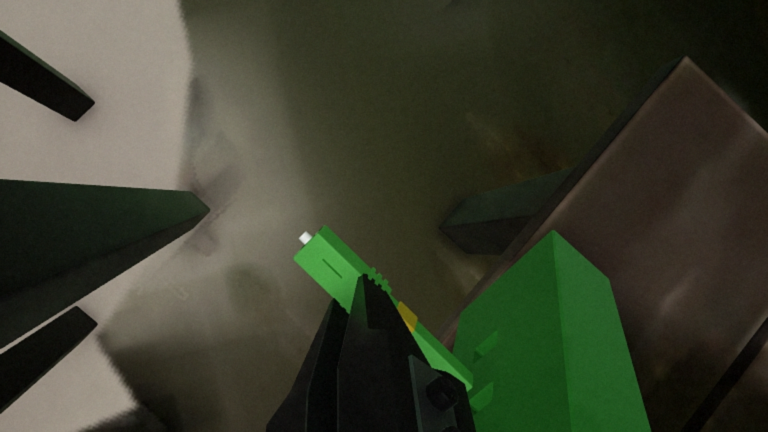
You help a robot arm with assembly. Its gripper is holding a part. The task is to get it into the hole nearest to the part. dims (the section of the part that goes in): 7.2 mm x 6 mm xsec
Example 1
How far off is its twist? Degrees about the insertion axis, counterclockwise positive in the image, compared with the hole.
+6
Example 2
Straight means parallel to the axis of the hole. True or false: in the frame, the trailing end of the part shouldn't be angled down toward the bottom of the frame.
False
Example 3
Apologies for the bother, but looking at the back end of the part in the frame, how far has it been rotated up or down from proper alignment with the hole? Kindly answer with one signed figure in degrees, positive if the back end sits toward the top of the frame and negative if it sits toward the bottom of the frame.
+3°
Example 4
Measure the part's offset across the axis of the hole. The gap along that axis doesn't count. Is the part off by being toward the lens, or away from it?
Away from the lens, 2 mm.
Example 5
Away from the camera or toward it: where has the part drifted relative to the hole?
Away from it
